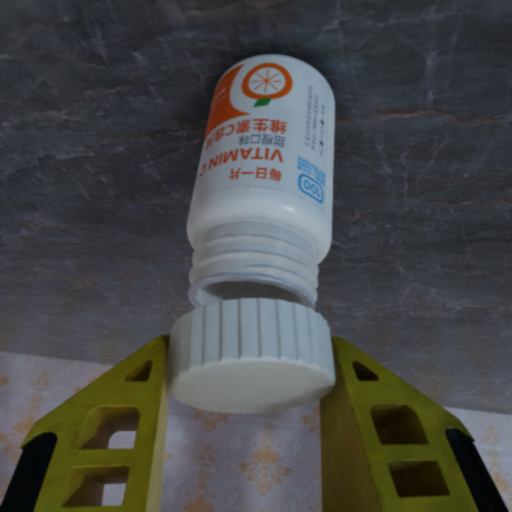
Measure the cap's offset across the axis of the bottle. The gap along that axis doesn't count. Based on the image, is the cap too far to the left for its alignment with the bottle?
No
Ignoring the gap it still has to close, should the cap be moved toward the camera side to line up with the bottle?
No
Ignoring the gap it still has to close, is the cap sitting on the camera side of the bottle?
Yes
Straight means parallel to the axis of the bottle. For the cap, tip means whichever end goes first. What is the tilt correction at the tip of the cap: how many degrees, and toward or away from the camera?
6.7° toward the camera
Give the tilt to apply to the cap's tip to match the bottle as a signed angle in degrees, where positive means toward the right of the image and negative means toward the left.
+7.5°
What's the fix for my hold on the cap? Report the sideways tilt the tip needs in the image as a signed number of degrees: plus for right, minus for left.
7.5°
